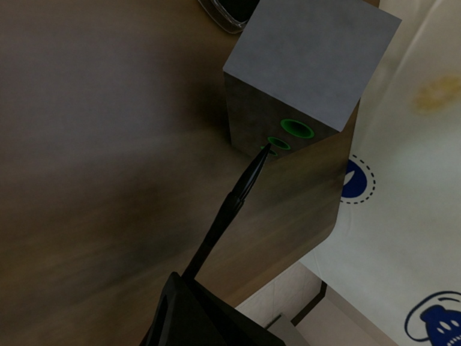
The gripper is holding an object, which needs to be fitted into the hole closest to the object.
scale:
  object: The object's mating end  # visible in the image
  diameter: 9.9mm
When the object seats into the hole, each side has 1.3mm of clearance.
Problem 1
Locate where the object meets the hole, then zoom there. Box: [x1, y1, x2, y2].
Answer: [210, 100, 310, 200]
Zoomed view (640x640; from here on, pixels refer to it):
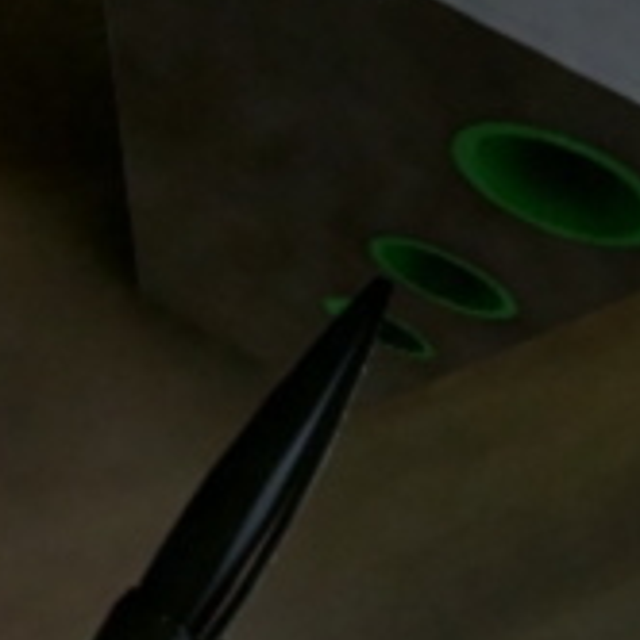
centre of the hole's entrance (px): [441, 278]
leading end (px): [388, 276]
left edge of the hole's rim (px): [381, 249]
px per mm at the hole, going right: 10.6
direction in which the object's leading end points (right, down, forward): [0.52, -0.85, -0.08]
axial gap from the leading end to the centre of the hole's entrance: 2.8 mm
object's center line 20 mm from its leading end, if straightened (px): [285, 462]
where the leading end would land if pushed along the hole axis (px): [402, 250]
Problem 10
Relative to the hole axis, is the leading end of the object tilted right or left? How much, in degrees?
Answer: 3° right
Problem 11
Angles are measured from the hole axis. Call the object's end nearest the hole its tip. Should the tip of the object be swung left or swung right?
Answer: It should be swung left.
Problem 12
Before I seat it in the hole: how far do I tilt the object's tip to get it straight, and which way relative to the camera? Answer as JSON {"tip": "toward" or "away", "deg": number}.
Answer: {"tip": "away", "deg": 5}
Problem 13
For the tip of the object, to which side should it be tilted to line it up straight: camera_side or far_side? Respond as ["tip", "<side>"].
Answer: ["tip", "far_side"]
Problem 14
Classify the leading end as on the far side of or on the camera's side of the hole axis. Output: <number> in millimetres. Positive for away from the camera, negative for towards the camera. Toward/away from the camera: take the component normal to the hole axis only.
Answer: -2.5
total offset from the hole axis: 5.1 mm
